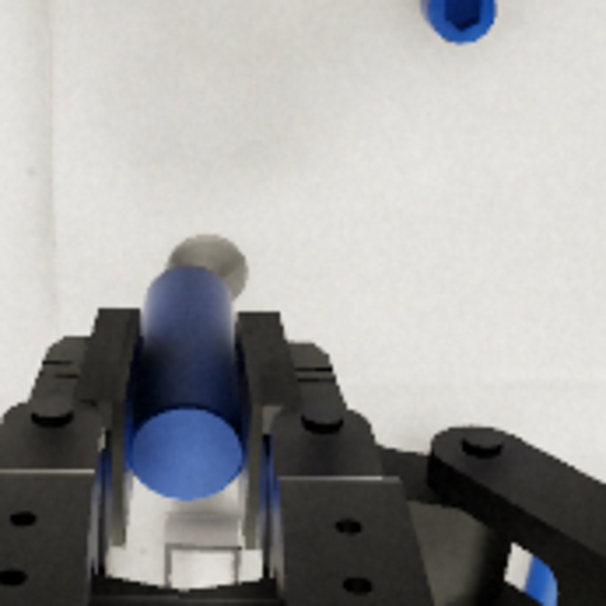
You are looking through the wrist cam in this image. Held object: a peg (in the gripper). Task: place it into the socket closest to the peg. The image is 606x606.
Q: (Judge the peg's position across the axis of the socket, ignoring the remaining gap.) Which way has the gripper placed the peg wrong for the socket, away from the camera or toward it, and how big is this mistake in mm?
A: Toward the camera, 5 mm.

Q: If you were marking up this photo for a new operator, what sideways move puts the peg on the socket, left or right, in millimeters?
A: Right, 3 mm

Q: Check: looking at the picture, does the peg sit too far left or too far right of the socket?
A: Too far left
